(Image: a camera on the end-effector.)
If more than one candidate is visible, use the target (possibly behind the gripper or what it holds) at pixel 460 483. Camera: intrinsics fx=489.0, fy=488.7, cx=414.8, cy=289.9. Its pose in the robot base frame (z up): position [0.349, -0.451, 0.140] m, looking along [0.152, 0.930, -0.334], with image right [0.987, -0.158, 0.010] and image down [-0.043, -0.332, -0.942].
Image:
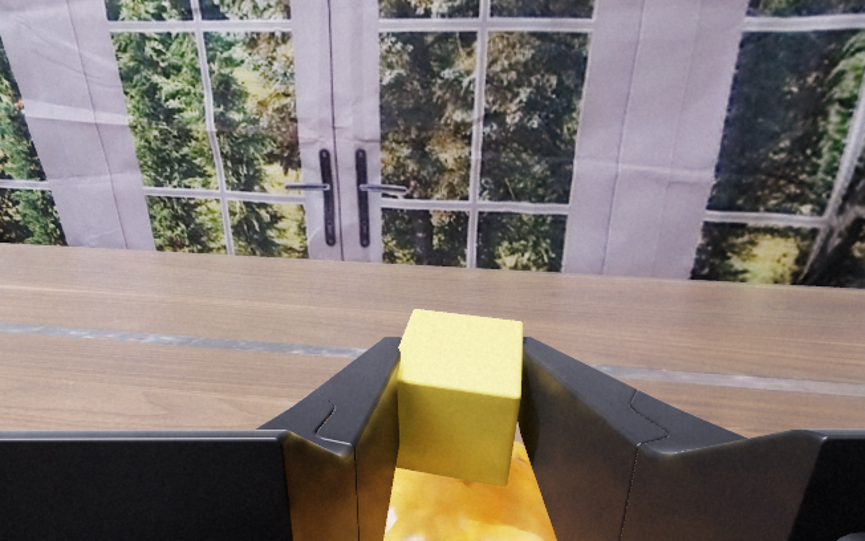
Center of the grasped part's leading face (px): [454, 433]
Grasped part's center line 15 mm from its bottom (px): [458, 383]
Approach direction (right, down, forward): [-0.01, 0.94, 0.33]
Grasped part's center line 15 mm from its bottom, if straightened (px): [457, 375]
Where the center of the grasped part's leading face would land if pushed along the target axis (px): [452, 474]
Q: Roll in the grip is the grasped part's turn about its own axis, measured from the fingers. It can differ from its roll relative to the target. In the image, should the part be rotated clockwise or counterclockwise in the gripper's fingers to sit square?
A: counterclockwise
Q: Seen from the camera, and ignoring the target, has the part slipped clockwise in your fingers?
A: Yes
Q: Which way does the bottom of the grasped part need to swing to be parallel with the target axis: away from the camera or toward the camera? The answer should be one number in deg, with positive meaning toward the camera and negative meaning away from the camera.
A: 11
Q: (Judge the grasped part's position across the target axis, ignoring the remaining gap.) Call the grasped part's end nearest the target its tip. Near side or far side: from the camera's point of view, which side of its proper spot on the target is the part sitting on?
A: Far side
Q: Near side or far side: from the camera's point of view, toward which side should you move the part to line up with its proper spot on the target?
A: Near side
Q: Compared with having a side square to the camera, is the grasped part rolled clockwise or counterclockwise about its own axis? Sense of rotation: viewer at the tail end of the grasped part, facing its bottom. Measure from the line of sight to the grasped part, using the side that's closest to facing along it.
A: Clockwise
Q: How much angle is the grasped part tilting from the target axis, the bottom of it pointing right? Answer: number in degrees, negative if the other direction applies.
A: -1
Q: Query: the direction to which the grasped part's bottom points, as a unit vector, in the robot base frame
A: [0.03, 0.18, -0.98]
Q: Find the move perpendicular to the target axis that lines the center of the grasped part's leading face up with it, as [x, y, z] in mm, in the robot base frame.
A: [0.9, -3.3, 0.0]
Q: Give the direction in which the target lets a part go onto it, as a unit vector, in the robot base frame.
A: [0.00, 0.00, -1.00]
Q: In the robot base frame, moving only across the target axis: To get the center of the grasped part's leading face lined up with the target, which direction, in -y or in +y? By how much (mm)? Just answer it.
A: -y, 3 mm
